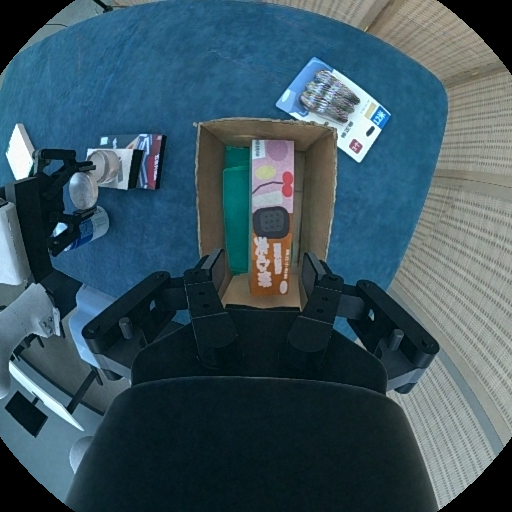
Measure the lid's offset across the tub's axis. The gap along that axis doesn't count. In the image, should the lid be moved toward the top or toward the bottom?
Top

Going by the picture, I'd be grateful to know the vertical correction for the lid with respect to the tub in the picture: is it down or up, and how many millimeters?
Up, 32.3 mm

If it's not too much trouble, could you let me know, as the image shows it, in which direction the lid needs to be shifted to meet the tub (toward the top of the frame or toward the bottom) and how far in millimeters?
Toward the top of the frame, 32.3 mm

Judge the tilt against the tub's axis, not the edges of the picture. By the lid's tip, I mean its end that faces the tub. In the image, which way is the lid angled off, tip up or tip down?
Tip up

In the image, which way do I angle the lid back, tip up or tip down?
Tip down
